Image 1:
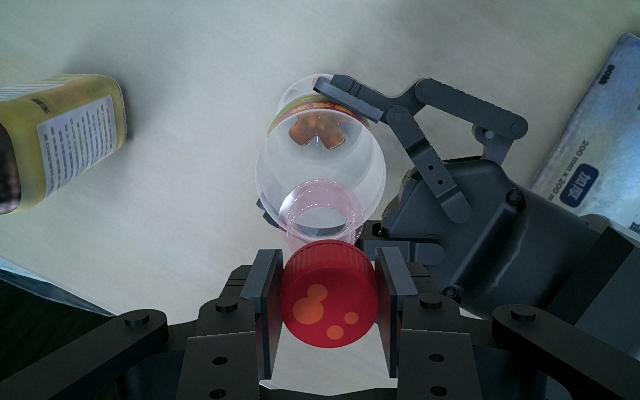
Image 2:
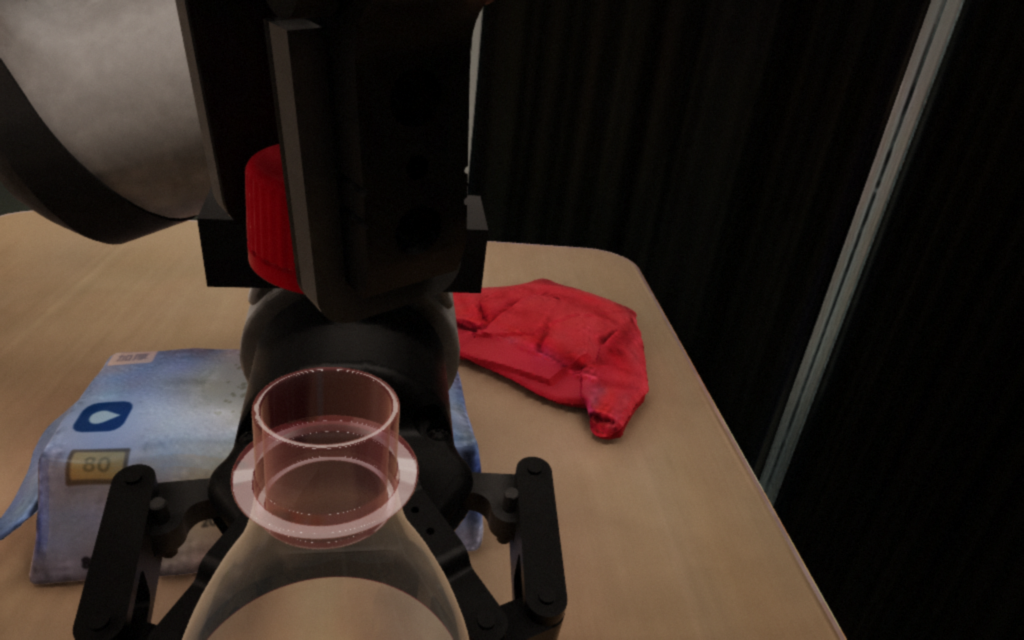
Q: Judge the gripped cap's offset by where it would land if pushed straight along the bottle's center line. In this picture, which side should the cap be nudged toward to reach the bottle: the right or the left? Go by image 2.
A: It should be nudged toward the left.

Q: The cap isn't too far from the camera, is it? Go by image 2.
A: Yes, it is.
